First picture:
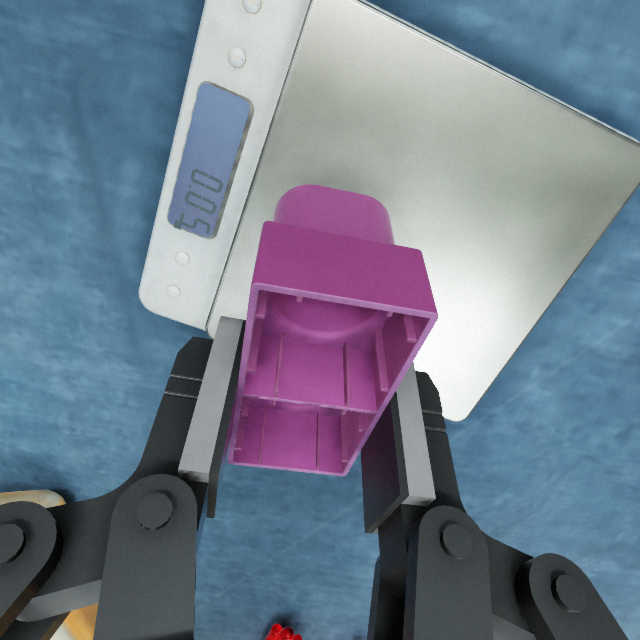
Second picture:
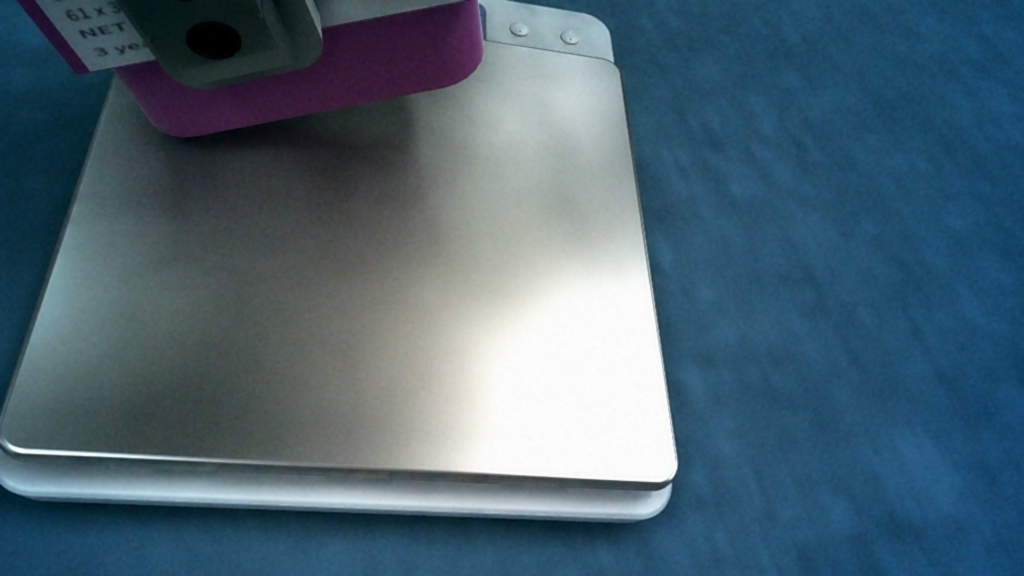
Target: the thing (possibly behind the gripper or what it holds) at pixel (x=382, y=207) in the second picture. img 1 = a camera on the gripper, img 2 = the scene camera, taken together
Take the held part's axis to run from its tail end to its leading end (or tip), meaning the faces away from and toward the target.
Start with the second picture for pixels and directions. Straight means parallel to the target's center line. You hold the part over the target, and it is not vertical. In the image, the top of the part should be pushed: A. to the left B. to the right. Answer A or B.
B

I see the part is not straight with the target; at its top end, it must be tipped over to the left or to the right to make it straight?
It must be tipped to the right.

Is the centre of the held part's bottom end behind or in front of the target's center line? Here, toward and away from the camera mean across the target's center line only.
Behind

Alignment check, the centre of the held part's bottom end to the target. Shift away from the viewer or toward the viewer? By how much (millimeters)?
Toward, 24 mm

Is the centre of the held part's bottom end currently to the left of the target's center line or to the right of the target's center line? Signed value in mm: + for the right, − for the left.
-14

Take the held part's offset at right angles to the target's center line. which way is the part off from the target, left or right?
left

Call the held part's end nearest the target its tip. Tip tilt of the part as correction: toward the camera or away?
As correction, the tip should be tilted 6.0° toward the camera.

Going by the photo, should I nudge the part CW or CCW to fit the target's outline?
Nudge it 9.9° CW.

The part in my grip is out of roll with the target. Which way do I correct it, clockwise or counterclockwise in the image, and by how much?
Clockwise, by 9.9°.
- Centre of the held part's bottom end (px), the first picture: [314, 286]
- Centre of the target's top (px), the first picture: [407, 256]
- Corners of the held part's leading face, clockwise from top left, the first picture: [280, 176], [400, 201], [338, 361], [252, 348]
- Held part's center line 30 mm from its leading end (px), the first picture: [311, 375]
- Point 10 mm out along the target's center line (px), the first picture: [413, 268]
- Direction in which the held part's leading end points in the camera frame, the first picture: [0.01, -0.71, 0.70]
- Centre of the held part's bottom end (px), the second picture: [314, 52]
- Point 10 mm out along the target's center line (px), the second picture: [387, 170]
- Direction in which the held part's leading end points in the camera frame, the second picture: [0.06, 0.44, 0.90]
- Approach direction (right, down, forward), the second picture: [-0.22, 0.53, 0.82]
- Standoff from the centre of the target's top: 12 mm
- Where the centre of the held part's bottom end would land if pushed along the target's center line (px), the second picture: [313, 101]
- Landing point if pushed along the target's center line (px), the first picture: [315, 270]
